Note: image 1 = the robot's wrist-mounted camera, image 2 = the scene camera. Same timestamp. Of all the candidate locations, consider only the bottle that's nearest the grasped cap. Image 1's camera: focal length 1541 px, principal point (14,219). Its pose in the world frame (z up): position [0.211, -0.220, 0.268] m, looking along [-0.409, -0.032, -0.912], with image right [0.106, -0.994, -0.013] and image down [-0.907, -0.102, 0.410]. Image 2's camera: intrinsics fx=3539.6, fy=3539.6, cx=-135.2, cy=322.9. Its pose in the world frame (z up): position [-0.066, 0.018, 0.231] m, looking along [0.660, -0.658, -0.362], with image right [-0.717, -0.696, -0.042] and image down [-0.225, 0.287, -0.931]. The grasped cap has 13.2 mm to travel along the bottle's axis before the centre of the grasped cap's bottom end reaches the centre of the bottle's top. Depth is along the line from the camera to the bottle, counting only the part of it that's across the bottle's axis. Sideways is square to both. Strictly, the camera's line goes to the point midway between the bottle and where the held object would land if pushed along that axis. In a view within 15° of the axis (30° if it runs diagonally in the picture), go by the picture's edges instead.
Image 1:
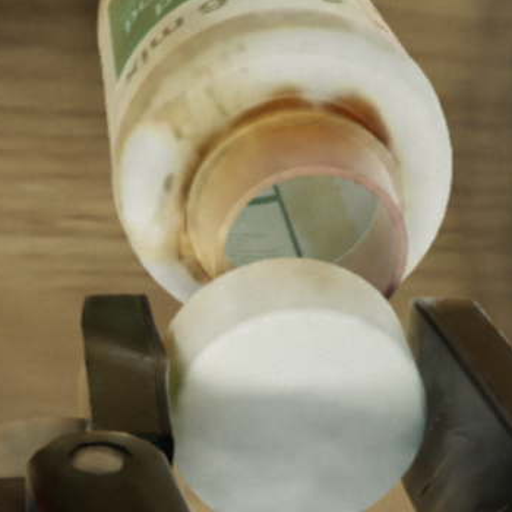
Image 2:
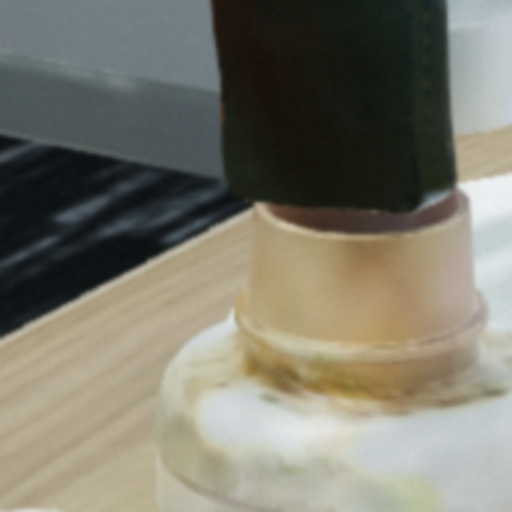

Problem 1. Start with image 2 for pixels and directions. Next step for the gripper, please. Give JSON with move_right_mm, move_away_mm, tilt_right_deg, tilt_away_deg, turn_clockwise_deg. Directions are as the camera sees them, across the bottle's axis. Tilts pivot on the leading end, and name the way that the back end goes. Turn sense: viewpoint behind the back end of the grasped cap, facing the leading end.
{"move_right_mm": -3.7, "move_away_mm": 7.9, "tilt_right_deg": -1, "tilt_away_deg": -1, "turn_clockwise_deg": 0}

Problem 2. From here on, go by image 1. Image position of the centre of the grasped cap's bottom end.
(280,368)

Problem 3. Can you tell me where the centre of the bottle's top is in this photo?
(311,255)

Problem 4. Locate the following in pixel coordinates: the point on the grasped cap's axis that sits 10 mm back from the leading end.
(296,418)

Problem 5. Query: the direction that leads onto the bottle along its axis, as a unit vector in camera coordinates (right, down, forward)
[0.01, -0.41, 0.91]

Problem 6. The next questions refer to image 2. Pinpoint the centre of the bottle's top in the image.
(362,201)

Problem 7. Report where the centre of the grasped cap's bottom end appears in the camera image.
(400,101)

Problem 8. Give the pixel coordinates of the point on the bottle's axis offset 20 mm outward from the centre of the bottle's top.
(363,12)

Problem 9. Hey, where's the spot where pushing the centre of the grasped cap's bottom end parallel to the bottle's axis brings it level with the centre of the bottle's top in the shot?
(398,227)

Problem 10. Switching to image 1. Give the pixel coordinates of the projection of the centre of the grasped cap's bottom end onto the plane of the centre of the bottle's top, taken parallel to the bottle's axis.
(263,311)
